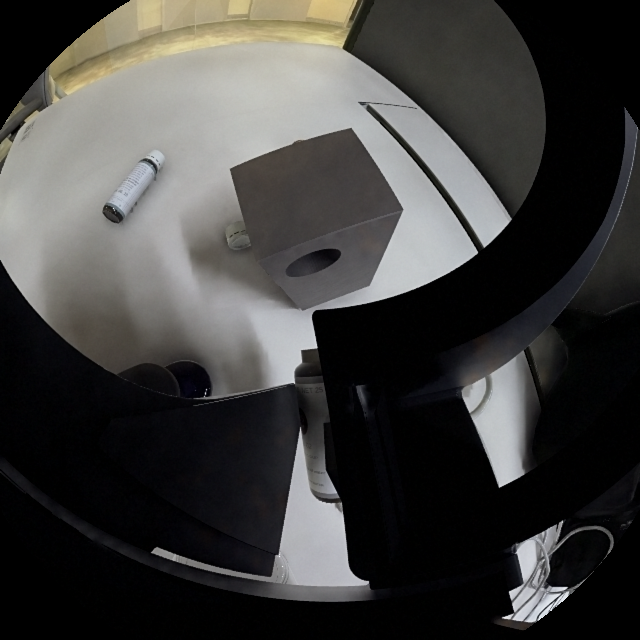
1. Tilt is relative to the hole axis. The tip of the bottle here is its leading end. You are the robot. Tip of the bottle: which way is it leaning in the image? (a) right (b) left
a
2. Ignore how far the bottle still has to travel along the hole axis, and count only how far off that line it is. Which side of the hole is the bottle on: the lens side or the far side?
the far side
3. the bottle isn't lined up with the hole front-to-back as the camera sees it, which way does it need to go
forward, toward the camera
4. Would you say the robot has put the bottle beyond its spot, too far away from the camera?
Yes
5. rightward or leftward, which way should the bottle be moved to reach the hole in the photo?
rightward
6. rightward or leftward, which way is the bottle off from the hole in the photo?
leftward
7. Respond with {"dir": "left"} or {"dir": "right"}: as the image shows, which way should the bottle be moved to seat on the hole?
{"dir": "right"}
